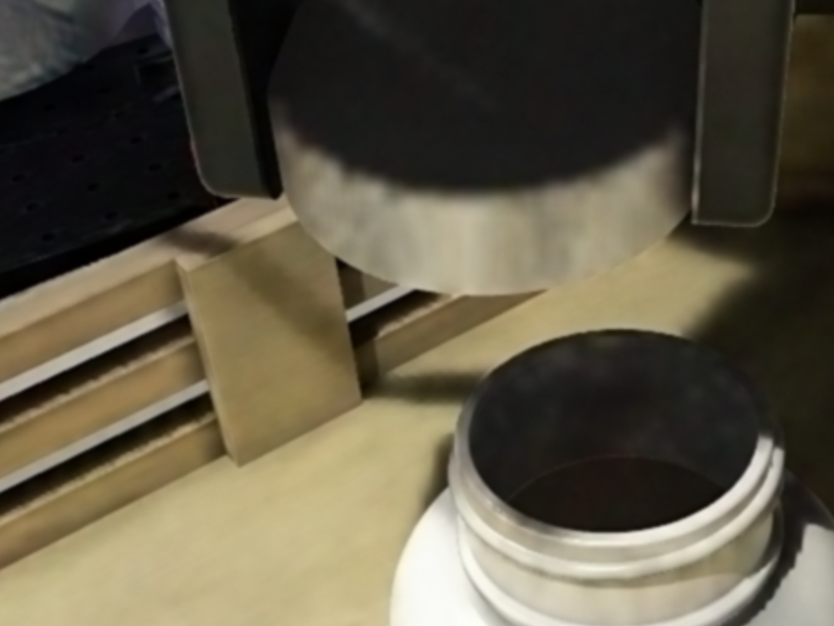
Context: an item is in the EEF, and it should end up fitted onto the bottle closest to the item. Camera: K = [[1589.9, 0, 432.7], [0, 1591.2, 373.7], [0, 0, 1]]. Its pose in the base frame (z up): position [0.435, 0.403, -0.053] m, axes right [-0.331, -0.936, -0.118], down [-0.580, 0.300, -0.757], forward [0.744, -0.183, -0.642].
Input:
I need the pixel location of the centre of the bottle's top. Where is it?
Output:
(611, 427)
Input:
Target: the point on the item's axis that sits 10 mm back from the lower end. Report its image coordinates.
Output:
(489, 59)
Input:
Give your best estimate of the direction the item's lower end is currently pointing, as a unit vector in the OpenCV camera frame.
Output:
[0.08, 0.68, 0.72]
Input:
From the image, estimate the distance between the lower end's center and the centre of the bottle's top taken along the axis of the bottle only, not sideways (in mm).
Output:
38.3
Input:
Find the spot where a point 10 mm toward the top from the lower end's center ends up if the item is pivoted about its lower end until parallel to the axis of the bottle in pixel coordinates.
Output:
(484, 53)
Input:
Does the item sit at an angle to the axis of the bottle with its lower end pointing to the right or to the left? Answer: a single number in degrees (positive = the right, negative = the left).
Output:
-2
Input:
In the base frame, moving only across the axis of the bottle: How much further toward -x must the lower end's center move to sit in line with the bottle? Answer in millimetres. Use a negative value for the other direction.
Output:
1.9
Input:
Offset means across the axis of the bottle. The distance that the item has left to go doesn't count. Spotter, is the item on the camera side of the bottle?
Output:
Yes
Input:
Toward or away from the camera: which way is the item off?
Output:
Toward the camera
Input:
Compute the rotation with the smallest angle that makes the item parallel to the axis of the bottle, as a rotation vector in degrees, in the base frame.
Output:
[0, 7, 0]
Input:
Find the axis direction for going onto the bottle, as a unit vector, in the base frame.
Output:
[0.00, 0.00, -1.00]
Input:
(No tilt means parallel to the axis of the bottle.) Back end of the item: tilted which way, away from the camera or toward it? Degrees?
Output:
Toward the camera, 6°
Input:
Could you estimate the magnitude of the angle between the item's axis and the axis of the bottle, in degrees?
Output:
7
